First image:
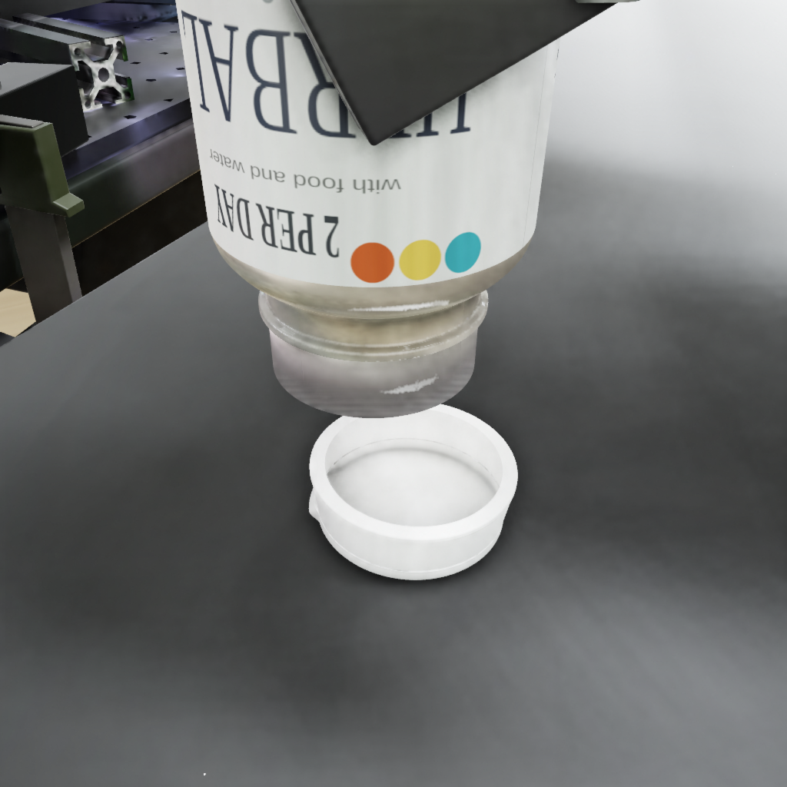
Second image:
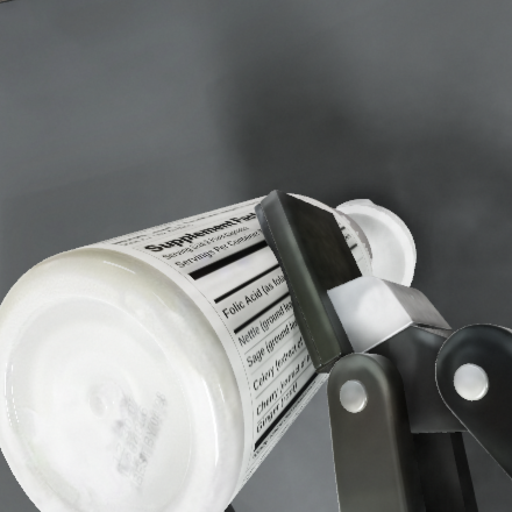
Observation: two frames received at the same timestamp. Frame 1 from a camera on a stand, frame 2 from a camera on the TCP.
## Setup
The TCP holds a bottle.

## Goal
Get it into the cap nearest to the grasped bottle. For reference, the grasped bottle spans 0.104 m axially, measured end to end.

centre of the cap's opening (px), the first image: (413, 461)
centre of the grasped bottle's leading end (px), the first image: (374, 356)
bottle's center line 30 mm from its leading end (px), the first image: (372, 191)
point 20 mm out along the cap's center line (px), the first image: (420, 378)
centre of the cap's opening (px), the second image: (357, 260)
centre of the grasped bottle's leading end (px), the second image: (320, 258)
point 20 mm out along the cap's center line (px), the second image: (341, 275)
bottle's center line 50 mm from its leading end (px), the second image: (250, 305)
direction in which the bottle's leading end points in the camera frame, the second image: [0.39, -0.09, 0.92]
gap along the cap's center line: 25.7 mm
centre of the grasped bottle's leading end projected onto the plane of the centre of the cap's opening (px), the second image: (343, 241)
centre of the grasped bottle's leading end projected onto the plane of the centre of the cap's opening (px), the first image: (370, 466)

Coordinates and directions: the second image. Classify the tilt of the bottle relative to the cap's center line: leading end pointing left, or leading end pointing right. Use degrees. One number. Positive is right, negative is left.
0.8

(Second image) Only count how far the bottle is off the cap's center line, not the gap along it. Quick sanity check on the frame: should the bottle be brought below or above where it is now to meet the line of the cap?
Below

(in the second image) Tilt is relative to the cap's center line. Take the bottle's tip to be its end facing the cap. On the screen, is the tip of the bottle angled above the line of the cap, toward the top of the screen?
No

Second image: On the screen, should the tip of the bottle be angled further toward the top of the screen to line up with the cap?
Yes

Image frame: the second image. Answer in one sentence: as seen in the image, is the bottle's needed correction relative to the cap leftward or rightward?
Its needed correction is rightward.
